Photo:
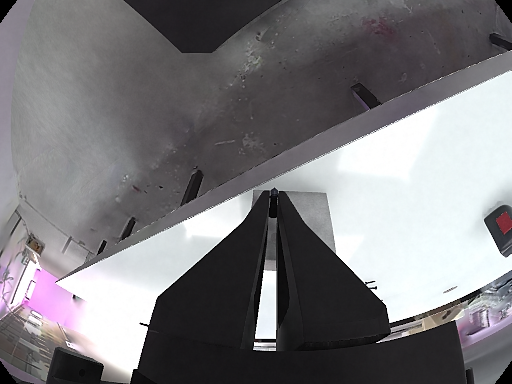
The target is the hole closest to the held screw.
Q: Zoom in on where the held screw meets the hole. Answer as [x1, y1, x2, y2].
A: [230, 160, 340, 270]
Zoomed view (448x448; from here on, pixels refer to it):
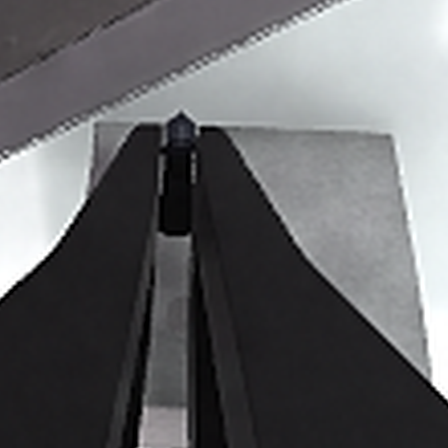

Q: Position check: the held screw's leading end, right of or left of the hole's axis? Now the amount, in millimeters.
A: Left, 3.4 mm

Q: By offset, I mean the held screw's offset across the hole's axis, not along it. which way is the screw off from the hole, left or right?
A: left

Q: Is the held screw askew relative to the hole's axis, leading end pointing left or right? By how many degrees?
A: 0°

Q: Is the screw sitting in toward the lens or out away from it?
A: in

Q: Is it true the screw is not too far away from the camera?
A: Yes
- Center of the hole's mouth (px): [190, 316]
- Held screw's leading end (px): [174, 214]
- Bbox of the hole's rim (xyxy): [164, 295, 216, 338]
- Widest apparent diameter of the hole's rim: 53 px
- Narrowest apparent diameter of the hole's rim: 44 px
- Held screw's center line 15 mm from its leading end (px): [180, 135]
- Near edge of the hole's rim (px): [188, 339]
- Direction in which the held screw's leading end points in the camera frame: [0.02, 0.68, 0.74]
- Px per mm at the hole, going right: 6.4
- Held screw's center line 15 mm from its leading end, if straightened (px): [179, 133]
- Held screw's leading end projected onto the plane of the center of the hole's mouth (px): [167, 330]
